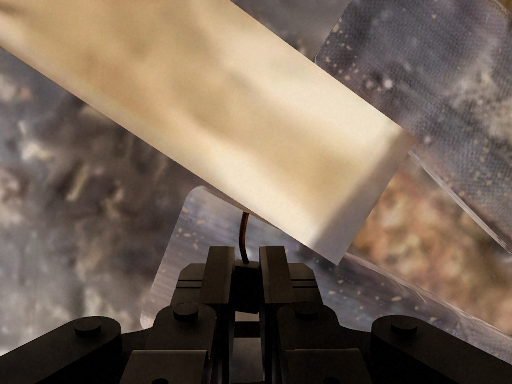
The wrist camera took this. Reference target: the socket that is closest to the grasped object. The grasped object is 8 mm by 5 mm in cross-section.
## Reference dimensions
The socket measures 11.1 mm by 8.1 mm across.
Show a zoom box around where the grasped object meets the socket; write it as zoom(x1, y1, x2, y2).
zoom(130, 180, 330, 380)
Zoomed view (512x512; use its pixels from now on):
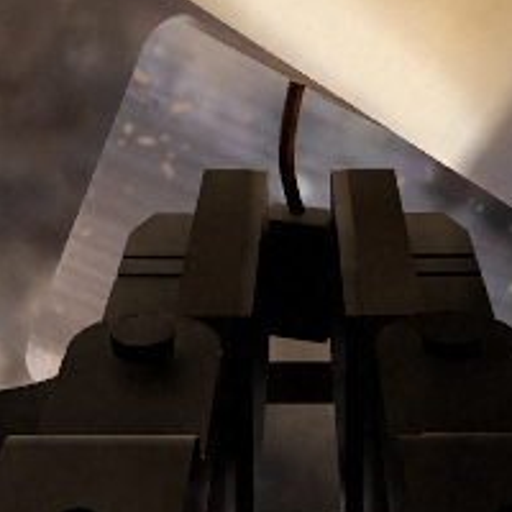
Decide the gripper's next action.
Tilt the grasped object's back end 5° towards the camera, pivoting on its leading end. Twist it 17° counterclockwise, as seen from its back end. Shift the grasped object 1.1 mm left. Then guide it straight in.
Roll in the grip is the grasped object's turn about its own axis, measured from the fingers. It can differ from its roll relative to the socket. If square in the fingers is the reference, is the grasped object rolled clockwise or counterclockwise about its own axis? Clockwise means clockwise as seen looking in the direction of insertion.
clockwise
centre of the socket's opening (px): (289, 382)
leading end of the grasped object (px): (298, 330)
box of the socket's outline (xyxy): [237, 361, 338, 404]
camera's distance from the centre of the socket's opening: 17.1 cm
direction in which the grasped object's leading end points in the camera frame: [0.00, 0.96, 0.28]
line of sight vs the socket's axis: 55°
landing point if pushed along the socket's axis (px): (299, 382)
